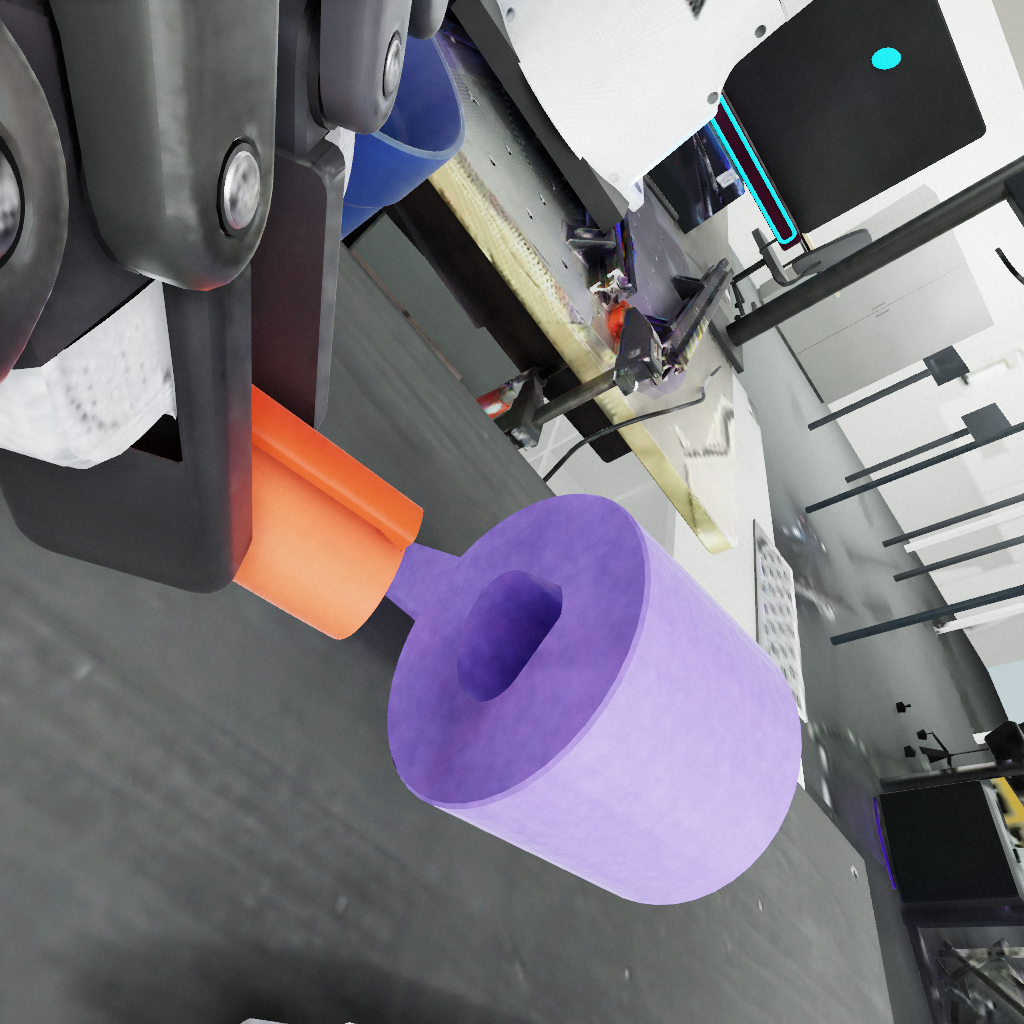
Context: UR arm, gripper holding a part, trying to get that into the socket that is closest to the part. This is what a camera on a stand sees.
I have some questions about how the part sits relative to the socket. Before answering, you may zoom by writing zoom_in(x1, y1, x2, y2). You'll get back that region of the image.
zoom_in(210, 450, 700, 940)
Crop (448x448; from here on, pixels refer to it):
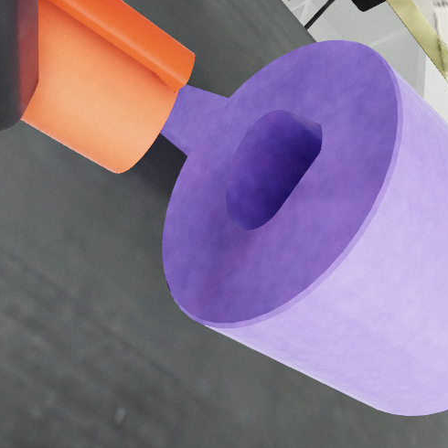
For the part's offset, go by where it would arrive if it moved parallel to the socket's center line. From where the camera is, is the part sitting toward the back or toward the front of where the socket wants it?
front
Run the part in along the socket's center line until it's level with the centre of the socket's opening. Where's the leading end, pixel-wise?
x=268, y=188
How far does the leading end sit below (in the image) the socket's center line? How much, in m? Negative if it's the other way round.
0.0034
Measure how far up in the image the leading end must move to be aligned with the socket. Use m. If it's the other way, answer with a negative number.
0.0034
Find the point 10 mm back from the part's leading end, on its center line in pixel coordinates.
x=94, y=69
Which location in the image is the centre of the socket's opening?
x=266, y=163
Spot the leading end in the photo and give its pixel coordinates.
x=151, y=106
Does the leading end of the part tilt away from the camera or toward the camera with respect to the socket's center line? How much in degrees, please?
3° toward
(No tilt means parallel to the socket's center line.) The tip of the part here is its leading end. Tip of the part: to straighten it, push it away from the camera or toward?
Away
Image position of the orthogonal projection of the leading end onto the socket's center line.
x=155, y=81
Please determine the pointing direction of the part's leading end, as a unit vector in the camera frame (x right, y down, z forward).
[0.70, 0.56, 0.45]
